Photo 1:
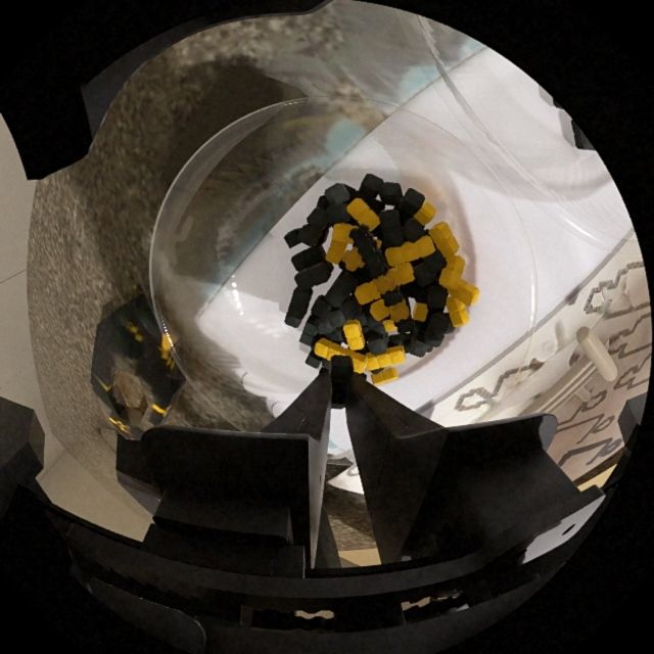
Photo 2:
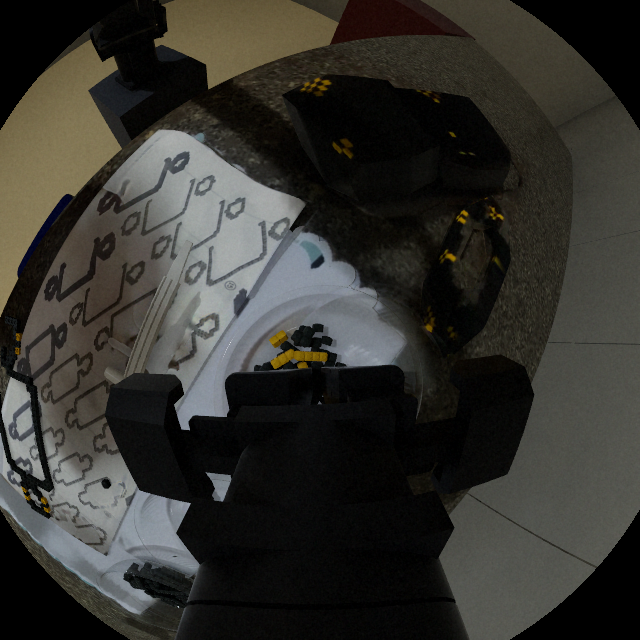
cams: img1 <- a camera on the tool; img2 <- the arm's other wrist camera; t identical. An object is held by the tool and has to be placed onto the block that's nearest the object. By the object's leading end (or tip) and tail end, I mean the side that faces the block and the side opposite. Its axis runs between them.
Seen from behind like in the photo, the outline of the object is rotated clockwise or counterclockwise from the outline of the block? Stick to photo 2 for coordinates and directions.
clockwise

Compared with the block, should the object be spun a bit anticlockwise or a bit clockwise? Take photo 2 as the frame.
anticlockwise

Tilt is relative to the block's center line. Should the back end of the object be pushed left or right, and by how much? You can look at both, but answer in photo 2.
Right, 15°

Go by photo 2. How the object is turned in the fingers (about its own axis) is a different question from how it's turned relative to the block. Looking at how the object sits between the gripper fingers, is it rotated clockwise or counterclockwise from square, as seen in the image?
Clockwise

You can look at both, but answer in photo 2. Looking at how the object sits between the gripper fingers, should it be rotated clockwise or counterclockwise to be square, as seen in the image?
Counterclockwise

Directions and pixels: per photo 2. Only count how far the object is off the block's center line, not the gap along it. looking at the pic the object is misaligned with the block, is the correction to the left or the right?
to the left

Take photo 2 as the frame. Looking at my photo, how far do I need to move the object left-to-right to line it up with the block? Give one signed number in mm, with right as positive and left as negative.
-1.8 mm

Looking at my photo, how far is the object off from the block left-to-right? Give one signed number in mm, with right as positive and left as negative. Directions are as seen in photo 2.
+1.8 mm
